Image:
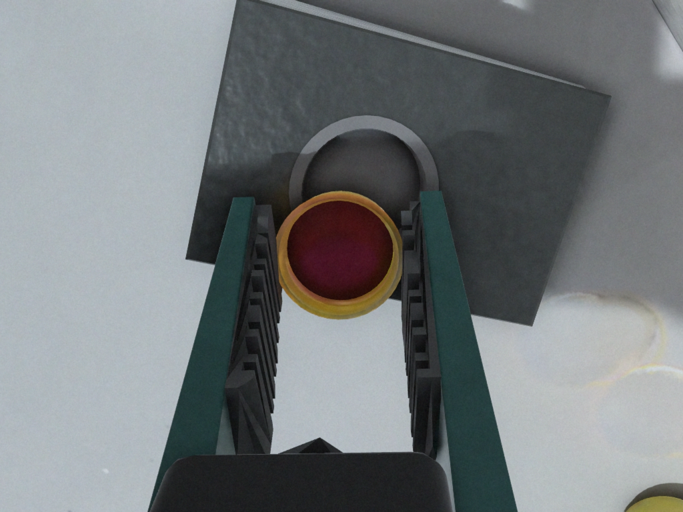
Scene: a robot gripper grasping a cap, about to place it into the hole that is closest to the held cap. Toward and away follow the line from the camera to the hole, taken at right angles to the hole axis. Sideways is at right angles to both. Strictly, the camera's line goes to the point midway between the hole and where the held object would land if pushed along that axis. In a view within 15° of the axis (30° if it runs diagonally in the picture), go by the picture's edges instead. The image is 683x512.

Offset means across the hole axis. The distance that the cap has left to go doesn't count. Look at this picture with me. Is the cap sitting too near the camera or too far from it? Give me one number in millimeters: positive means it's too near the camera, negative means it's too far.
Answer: -7 mm
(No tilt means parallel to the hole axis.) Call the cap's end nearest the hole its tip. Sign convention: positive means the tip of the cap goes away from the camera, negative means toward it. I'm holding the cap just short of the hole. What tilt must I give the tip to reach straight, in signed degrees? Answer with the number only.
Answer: -7
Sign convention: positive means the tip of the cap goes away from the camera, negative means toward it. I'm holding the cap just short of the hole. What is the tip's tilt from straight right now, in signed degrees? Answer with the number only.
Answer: 7
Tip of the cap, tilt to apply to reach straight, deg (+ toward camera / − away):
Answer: 7°
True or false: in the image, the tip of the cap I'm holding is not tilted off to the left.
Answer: True
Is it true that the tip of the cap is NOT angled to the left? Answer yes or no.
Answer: yes
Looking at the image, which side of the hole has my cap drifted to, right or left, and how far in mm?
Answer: Left, 11 mm
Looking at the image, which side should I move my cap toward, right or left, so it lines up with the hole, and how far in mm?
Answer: Right, 11 mm
